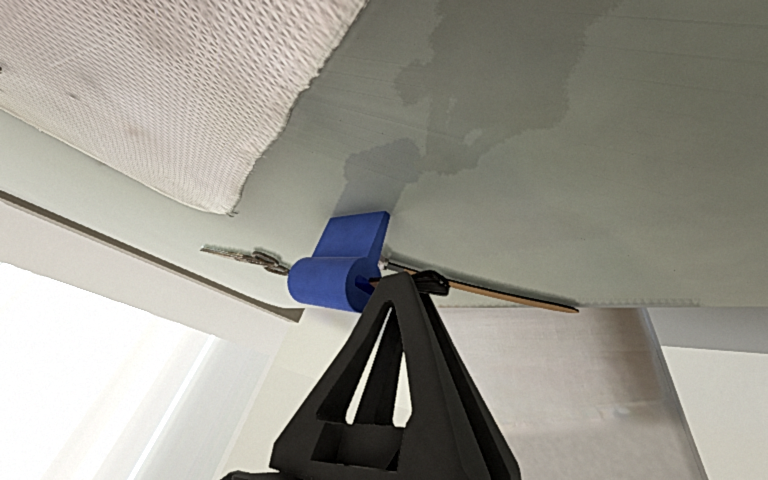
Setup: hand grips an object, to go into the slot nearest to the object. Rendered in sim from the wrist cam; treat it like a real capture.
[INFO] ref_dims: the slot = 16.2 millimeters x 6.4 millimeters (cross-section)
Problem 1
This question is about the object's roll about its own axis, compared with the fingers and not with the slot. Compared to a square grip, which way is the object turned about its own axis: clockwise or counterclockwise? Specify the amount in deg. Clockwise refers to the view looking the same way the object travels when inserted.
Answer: Clockwise, 6 degrees

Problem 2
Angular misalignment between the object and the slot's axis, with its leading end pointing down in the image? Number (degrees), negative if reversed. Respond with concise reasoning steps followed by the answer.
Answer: Leading end at (374, 285)
30 mm back along its center line: (425, 283)
If it were straight, that would be at (424, 289)
The difference has a component of 5.5 px up in the image
At about 2.23 px/mm, that's 5.5 / 2.23 = 2.5 mm
Its back end leans asin(2.5 / 30) = 5° that way, so its leading end points down in the image
Final answer: +5

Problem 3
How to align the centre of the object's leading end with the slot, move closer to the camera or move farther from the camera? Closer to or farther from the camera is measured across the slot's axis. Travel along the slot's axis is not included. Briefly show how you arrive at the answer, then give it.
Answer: Leading end at (374, 285), slot at (365, 285)
Gap along the axis ≈ 2.0 mm
Pushed straight in, it lands at (371, 285)
Its miss has a component of 6.2 px farther from the camera
Scale that way ≈ 1.28 px/mm
Offset = 6.2 / 1.28 = 4.8 mm
Final answer: Closer

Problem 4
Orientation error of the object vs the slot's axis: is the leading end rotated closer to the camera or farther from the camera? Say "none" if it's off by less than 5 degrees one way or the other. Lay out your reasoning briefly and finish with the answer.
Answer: Leading end at (374, 285)
30 mm back along its center line: (425, 283)
If it were straight, that would be at (424, 289)
The difference has a component of 0.2 px farther from the camera
At about 1.12 px/mm, that's 0.2 / 1.12 = 0.2 mm
Its back end leans asin(0.2 / 30) = 0° that way
Final answer: none

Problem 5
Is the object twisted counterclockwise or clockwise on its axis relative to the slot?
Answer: Clockwise
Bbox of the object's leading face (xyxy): [367, 277, 381, 292]
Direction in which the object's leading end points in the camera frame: [-0.79, 0.12, 0.60]
